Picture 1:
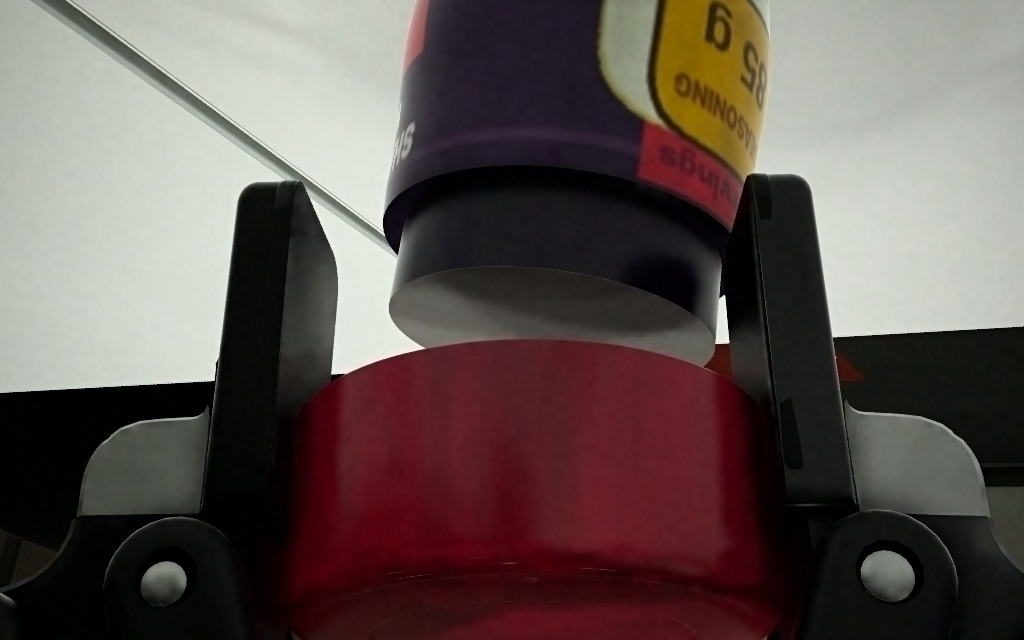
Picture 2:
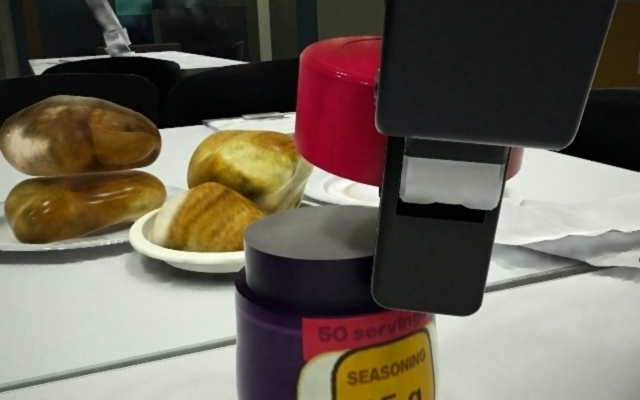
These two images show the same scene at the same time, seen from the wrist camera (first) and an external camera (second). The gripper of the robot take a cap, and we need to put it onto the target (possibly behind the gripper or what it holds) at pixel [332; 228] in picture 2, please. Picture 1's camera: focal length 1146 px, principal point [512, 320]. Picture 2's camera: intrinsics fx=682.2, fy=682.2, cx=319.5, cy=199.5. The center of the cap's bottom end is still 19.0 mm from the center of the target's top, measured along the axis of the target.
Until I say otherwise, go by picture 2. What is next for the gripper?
Tilt the cap's rear end 6° to the left and 8° away from the viewer, pivoting on its leading end. Shift the cap 17.4 mm to the left and 1.4 mm away from the viewer. Then slide it straight on.
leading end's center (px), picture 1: [530, 442]
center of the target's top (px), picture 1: [550, 334]
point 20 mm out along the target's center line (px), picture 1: [529, 486]
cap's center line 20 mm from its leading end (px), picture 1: [531, 628]
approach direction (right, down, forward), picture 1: [0.14, -0.93, 0.35]
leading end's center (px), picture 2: [406, 148]
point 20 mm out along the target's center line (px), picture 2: [329, 145]
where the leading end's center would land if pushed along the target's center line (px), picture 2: [406, 229]
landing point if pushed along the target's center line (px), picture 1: [552, 282]
